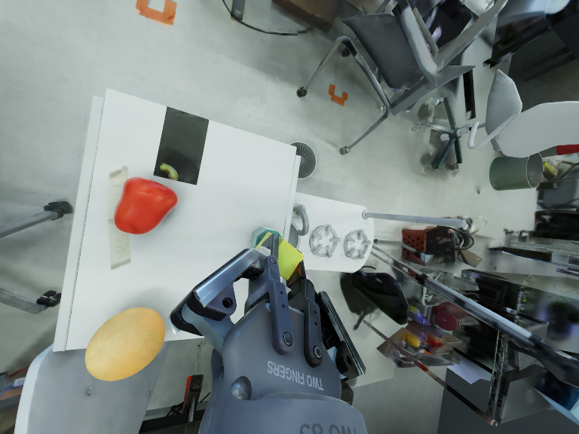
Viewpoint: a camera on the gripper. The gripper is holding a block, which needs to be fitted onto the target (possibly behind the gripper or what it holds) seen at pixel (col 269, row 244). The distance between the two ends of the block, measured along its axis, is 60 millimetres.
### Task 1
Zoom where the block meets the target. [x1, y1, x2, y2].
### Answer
[220, 200, 320, 300]
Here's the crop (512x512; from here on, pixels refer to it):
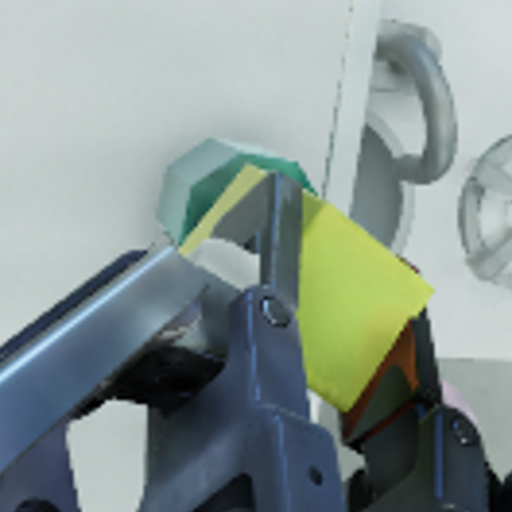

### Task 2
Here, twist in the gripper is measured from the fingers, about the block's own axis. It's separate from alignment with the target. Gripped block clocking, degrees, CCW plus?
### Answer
-5°

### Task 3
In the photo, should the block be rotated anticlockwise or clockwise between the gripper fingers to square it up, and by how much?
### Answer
It should be rotated 5° anticlockwise between the fingers.

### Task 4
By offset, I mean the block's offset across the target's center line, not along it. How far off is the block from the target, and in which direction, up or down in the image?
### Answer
2.6 mm down

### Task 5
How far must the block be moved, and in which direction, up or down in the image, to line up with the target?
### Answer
2.6 mm up

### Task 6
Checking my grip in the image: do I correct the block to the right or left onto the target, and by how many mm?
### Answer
Right, 2.7 mm

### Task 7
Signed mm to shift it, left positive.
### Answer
-2.7 mm

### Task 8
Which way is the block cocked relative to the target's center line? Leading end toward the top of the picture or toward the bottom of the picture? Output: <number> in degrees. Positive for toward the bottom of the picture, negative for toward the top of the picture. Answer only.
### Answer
0

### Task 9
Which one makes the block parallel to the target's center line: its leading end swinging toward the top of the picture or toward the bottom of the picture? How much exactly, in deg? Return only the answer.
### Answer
0°

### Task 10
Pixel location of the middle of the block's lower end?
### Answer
(254, 244)

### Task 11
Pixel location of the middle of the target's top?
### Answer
(255, 226)

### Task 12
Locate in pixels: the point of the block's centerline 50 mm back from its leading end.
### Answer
(320, 296)

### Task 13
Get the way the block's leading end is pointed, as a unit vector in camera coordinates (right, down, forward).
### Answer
[-0.36, -0.05, 0.93]

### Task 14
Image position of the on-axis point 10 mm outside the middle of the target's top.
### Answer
(265, 234)

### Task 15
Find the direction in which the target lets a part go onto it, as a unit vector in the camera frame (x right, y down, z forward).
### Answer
[-0.36, -0.05, 0.93]

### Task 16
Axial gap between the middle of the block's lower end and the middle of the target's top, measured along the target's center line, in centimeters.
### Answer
Can't tell exactly from this far: about 0.30 to 2.90 cm. A closer look would help.

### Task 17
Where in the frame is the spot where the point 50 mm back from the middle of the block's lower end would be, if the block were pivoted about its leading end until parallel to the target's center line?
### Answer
(319, 297)

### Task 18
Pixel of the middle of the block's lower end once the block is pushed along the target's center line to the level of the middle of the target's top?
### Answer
(245, 237)
